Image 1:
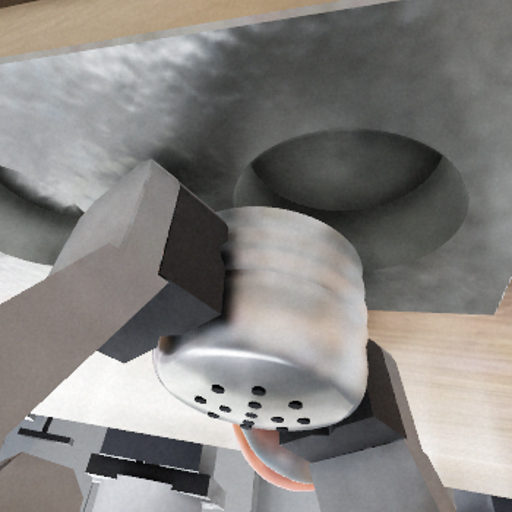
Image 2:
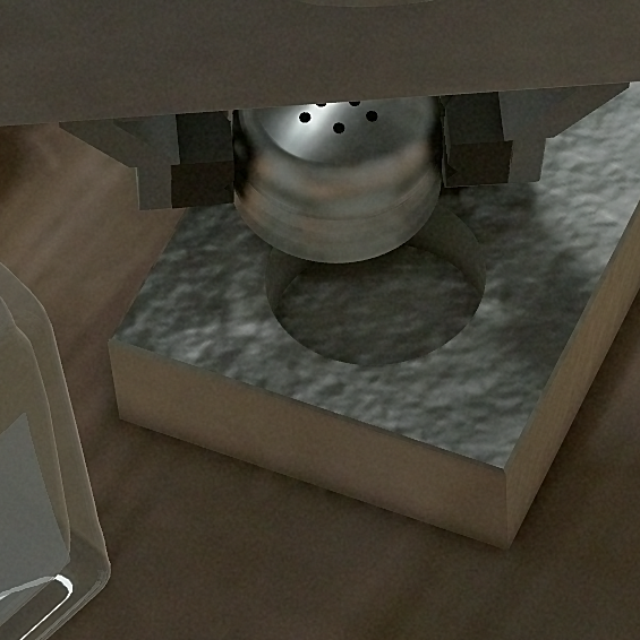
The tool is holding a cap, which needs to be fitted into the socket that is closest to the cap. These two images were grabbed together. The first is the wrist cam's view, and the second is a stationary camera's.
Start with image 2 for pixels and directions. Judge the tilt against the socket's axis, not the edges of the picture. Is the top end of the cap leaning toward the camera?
Yes

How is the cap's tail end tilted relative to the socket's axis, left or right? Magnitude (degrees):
4° right

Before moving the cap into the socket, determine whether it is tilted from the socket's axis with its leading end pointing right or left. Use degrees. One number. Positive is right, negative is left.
-4

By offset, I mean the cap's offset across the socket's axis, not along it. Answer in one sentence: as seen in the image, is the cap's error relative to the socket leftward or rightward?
Its error is leftward.

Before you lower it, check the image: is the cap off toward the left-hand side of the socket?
Yes

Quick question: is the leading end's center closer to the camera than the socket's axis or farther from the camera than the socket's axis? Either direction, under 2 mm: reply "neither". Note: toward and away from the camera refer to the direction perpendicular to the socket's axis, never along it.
Farther
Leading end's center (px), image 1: (266, 270)
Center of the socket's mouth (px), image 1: (343, 213)
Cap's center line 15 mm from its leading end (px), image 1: (257, 357)
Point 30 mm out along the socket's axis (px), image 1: (355, 466)
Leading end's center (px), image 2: (334, 175)
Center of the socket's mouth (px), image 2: (375, 276)
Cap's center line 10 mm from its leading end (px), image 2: (335, 137)
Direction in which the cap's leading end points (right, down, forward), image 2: [-0.05, 0.54, 0.84]
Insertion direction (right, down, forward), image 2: [0.02, 0.59, 0.81]
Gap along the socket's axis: 2 mm
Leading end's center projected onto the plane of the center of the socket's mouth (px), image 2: (335, 184)
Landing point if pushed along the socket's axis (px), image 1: (267, 259)

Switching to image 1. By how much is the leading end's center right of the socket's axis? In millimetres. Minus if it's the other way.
-12

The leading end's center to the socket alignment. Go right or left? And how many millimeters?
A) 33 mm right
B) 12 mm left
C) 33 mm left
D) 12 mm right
D
